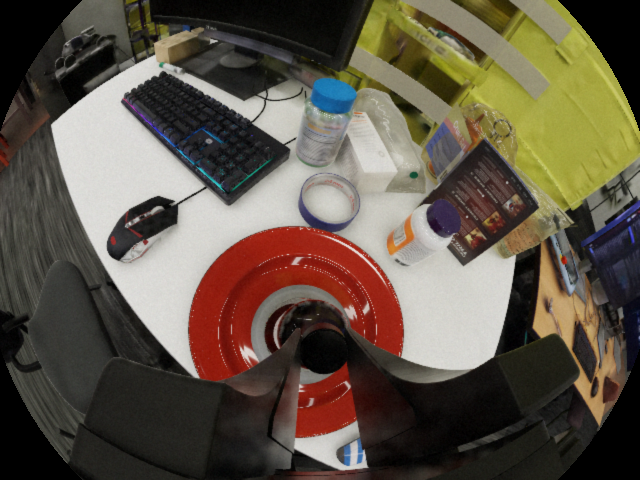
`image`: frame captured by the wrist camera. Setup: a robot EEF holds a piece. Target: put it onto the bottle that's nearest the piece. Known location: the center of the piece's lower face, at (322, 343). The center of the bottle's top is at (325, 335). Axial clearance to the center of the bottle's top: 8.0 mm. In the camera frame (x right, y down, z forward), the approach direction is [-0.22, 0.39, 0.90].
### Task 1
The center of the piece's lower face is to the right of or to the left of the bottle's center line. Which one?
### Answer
left
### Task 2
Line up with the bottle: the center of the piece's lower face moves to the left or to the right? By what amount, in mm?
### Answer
right, 3.9 mm
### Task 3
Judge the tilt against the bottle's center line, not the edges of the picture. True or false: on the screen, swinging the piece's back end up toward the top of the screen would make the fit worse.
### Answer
False
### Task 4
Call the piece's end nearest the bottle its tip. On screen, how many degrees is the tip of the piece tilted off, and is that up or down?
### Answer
11°, up
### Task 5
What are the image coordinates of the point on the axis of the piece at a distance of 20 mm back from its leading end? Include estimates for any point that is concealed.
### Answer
(324, 351)
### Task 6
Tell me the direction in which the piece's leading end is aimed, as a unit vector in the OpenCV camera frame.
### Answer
[-0.04, 0.22, 0.98]
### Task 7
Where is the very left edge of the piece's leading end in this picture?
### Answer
(300, 342)
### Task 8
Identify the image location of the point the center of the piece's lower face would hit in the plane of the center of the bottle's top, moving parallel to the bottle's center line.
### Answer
(319, 343)
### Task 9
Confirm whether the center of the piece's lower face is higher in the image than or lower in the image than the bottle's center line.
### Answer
lower
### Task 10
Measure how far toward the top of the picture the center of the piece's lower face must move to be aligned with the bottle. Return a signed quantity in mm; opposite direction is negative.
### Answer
5.3
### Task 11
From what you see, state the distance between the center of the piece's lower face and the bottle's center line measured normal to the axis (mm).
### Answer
6.6 mm
